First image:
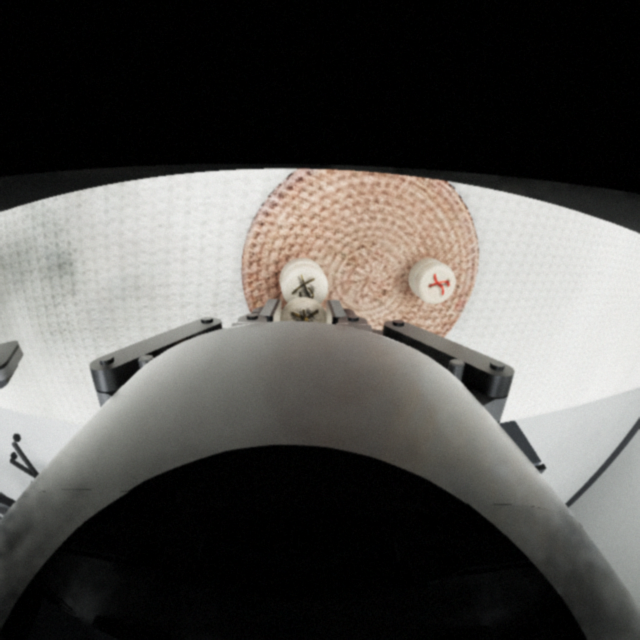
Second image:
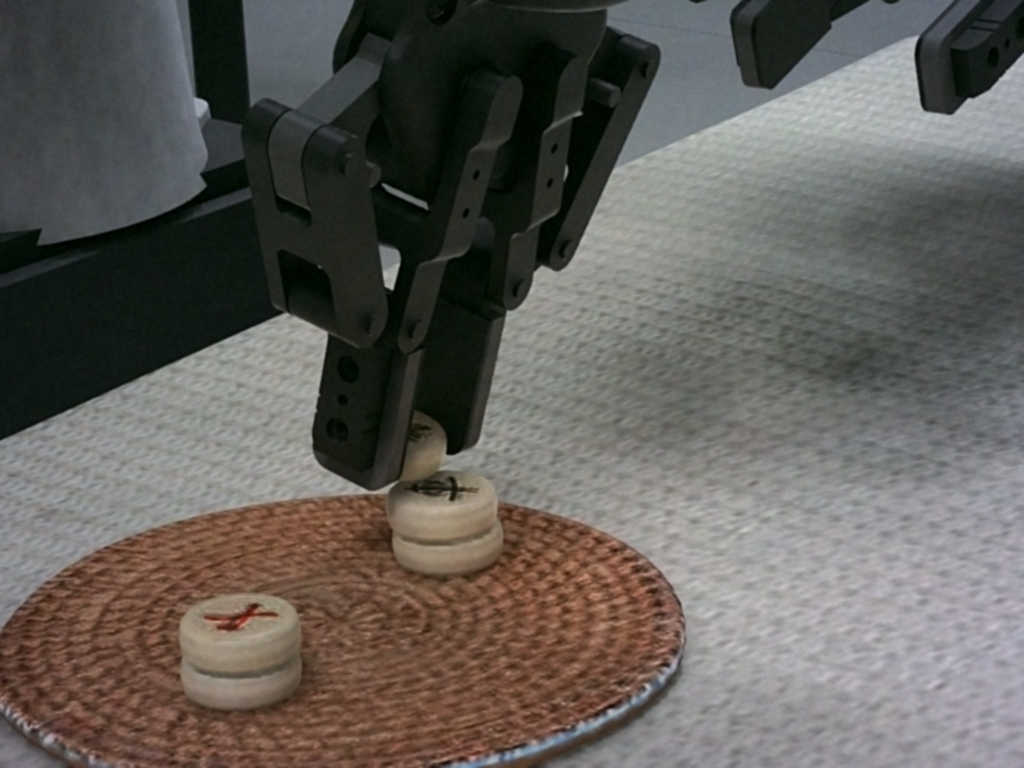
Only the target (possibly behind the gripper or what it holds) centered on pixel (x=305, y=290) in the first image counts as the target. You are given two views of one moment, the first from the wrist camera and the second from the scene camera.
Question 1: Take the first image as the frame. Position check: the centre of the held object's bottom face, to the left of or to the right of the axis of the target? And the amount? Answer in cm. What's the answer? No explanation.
0.28 cm left

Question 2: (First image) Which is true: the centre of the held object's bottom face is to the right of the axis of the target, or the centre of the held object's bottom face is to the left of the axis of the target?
Left

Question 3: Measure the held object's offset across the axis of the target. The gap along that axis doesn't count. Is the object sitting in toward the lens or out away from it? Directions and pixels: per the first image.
out

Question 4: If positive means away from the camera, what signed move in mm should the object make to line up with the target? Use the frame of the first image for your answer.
-15.7 mm

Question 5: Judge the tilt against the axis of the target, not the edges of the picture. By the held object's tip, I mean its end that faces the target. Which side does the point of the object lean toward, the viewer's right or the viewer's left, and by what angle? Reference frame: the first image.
The viewer's right, 2.1°

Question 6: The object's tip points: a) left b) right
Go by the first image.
b

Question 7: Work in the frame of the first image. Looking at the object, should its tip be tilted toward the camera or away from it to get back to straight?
toward

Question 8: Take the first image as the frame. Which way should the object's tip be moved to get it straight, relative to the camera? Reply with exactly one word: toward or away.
toward
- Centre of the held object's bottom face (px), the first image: (303, 319)
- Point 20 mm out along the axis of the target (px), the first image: (307, 307)
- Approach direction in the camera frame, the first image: [-0.10, -0.50, 0.86]
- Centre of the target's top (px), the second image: (440, 488)
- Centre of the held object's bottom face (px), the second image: (388, 458)
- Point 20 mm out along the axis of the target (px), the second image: (436, 409)
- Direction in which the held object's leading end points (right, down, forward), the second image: [-0.19, 0.89, 0.42]
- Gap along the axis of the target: 0.44 cm
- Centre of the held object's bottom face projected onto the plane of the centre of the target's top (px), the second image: (389, 475)
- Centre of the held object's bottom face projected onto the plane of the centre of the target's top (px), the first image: (303, 315)

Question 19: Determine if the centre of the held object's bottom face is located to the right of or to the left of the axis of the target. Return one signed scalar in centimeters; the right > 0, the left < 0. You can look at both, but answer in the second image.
-1.21
